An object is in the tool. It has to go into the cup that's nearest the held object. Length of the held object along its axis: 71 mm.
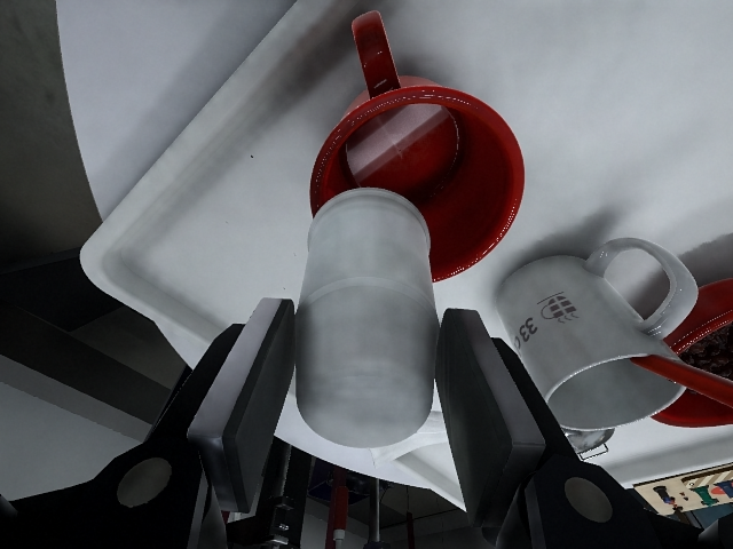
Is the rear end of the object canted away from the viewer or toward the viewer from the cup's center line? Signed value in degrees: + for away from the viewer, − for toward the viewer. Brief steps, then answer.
Leading end at (368, 245)
50 mm back along its center line: (366, 342)
If it were straight, that would be at (367, 349)
The difference has a component of 7.3 px toward the viewer
At about 2.67 px/mm, that's 7.3 / 2.67 = 2.7 mm
Its rear end leans asin(2.7 / 50) = 3° that way, so its leading end points away from the viewer
Answer: -3
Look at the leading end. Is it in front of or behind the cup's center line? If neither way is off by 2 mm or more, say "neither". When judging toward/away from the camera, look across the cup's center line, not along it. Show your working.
Leading end at (368, 245), cup at (415, 207)
Gap along the axis ≈ 26.4 mm
Pushed straight in, it lands at (369, 213)
Its miss has a component of 0.5 px away from the viewer
Scale that way ≈ 2.08 px/mm
Offset = 0.5 / 2.08 = 0.2 mm
Answer: neither
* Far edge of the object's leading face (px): (376, 293)
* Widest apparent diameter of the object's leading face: 121 px
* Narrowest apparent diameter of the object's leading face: 106 px
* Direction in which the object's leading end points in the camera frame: [0.02, -0.56, 0.83]
